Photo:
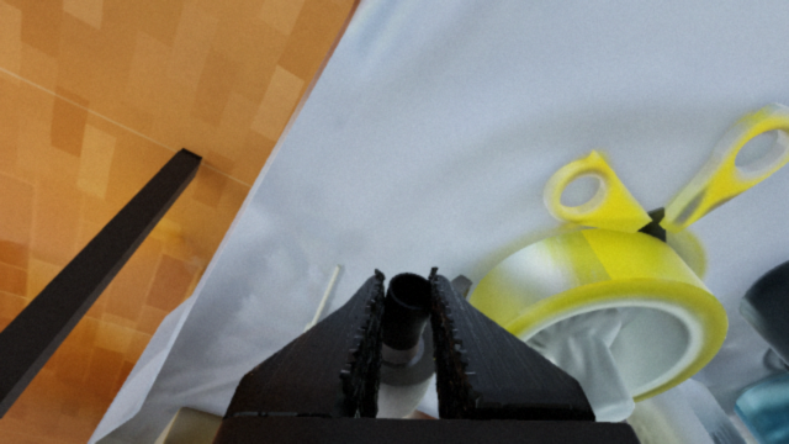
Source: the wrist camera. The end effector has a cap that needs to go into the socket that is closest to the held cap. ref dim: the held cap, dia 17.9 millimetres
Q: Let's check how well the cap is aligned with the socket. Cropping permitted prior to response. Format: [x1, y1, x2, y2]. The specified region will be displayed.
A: [330, 250, 460, 380]
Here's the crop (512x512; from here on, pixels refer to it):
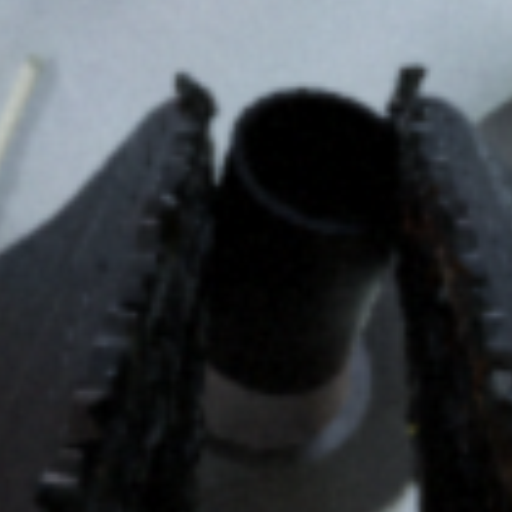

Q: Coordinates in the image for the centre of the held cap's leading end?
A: (267, 325)

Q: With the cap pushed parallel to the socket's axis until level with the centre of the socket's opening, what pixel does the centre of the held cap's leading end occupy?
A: (260, 345)

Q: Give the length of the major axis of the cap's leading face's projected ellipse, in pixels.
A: 177

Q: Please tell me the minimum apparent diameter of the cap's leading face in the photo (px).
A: 141

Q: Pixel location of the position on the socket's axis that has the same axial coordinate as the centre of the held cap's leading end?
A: (263, 339)

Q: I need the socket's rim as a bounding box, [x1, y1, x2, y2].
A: [161, 279, 351, 447]

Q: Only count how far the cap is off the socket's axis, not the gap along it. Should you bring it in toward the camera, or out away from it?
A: In toward the camera

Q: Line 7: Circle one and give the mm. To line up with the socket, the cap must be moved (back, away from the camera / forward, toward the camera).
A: Forward, toward the camera, 2 mm

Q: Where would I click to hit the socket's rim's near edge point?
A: (230, 441)

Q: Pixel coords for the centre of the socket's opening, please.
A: (257, 359)

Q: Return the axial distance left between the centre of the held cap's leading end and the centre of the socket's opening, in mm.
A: 3

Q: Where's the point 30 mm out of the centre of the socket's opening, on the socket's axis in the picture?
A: (319, 163)

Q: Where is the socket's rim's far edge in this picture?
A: (280, 285)

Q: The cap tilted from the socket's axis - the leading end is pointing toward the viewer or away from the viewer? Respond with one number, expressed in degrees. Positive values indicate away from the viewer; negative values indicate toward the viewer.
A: -2

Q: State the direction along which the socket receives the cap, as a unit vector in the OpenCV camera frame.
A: [-0.19, 0.78, 0.59]

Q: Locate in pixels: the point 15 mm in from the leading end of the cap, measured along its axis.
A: (300, 229)

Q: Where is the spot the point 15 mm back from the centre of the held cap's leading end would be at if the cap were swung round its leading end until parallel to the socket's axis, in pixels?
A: (297, 231)
